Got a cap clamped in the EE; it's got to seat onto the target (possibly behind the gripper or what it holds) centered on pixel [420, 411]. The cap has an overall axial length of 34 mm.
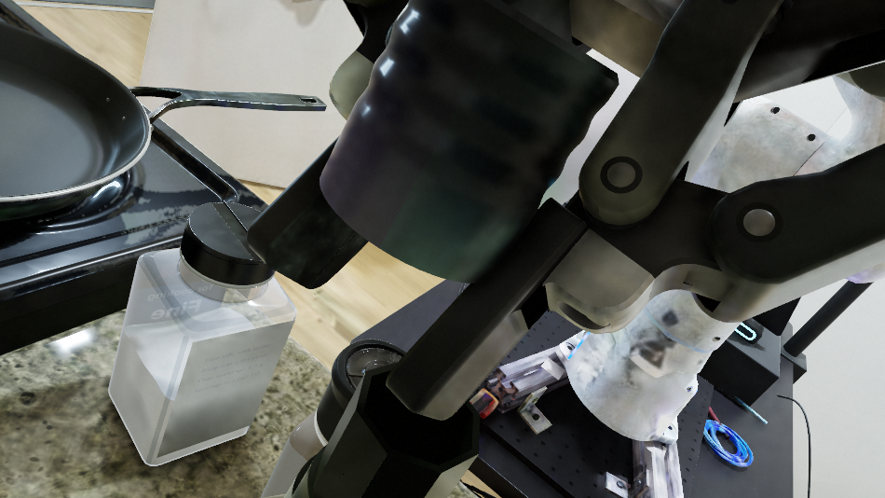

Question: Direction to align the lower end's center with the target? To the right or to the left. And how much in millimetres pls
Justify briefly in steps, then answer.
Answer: Lower end at [412, 221], target at [420, 411]
Gap along the axis ≈ 34.7 mm
Pushed straight on, it lands at [338, 370]
Its miss has a component of 92.0 px to the left
Scale that way ≈ 5.42 px/mm
Offset = 92.0 / 5.42 = 17.0 mm
=> 17.0 mm right

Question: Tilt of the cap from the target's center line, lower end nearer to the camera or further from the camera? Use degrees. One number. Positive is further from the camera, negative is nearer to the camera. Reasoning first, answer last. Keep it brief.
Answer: If it were straight, the cap would be seen about 62° from end-on
It's seen about 70° from end-on
Its top leans 70 - 62 = 8° further from the camera, so its lower end points nearer to the camera
=> -8
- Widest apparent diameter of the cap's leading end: 201 px
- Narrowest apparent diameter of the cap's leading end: 70 px
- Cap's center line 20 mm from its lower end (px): [476, 108]
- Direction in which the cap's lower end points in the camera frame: [-0.49, 0.79, 0.37]
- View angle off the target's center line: 47 degrees
